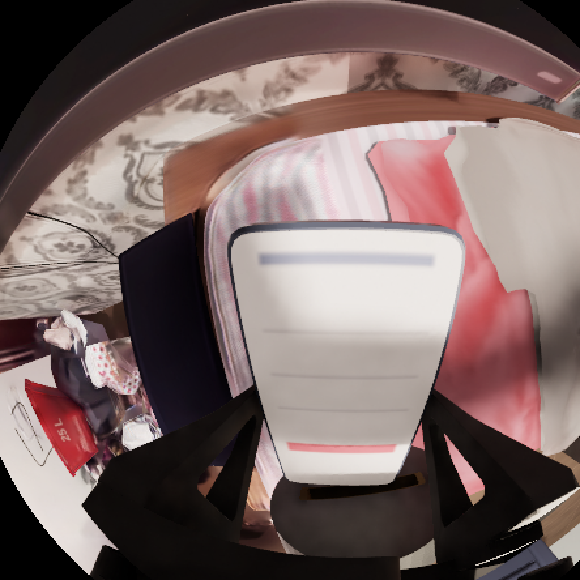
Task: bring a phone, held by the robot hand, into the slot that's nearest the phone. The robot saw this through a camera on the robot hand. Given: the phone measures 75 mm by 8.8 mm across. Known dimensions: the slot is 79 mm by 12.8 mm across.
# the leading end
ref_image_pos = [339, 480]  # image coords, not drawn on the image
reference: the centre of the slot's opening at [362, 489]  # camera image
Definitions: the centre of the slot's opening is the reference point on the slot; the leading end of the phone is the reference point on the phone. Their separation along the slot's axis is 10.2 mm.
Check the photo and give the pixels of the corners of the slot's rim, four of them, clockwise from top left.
[307, 488], [414, 473], [419, 484], [306, 499]
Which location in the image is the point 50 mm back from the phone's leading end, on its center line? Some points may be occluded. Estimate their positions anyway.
[341, 445]
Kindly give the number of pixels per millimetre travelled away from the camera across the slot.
0.9
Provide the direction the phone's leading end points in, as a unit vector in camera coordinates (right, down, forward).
[0.02, 0.90, 0.44]
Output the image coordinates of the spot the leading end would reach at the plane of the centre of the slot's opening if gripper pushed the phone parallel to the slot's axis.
[341, 490]
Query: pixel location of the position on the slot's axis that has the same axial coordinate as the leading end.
[361, 479]
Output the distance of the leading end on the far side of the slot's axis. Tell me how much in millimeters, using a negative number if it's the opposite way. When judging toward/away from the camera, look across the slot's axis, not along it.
1.9
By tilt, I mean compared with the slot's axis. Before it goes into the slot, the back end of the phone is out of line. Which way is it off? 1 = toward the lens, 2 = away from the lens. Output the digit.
1
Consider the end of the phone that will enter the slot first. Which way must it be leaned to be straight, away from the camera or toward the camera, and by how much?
Toward the camera, 25°
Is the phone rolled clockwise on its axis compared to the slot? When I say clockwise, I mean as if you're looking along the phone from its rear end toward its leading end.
yes
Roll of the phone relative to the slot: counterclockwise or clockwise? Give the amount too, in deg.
clockwise, 4 degrees
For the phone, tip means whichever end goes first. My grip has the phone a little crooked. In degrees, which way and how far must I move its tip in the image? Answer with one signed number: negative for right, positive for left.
-6°
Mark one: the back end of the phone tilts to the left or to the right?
right
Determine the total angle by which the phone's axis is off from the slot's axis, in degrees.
26 degrees
